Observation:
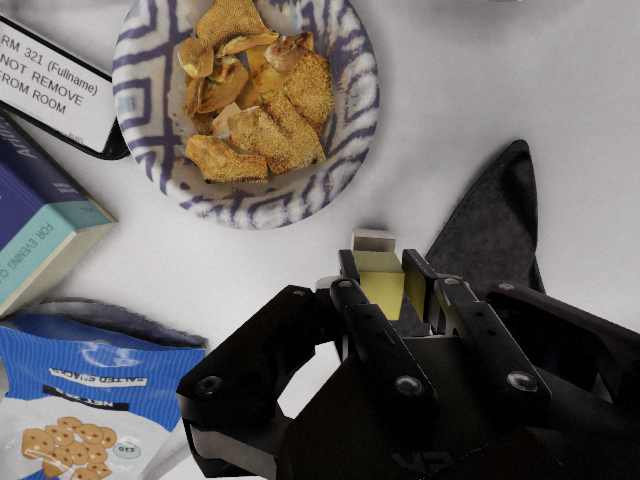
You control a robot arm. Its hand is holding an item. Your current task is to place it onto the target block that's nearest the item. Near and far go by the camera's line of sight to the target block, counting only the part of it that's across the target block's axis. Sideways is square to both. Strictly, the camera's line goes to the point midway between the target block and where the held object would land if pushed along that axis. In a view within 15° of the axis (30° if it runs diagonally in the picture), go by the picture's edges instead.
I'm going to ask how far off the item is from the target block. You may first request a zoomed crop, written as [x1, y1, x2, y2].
[320, 220, 420, 320]
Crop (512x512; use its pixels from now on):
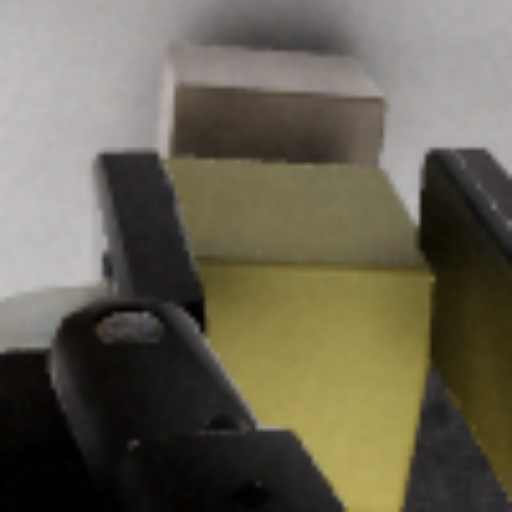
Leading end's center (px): (246,272)
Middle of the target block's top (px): (272,175)
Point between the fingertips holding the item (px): (286,233)
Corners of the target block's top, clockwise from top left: (173,82), (391,99), (369,266), (157,249)
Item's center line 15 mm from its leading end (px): (270,330)
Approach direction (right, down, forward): [0.02, -0.21, 0.98]
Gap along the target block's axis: 13 mm
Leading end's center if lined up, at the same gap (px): (287,203)
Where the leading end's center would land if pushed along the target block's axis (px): (234,240)
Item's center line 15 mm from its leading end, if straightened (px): (263,314)

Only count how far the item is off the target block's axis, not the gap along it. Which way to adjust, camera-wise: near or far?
Near.

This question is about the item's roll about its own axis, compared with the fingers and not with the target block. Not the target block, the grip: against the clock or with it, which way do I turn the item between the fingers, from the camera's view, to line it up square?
against

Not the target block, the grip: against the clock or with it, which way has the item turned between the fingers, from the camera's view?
with

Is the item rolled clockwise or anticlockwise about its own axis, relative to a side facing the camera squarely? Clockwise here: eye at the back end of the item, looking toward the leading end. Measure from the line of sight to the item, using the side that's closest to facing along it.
Clockwise

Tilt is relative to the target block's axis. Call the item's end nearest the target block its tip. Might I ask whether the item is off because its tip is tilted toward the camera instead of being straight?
Yes

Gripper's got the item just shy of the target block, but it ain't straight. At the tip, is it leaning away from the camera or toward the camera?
Toward
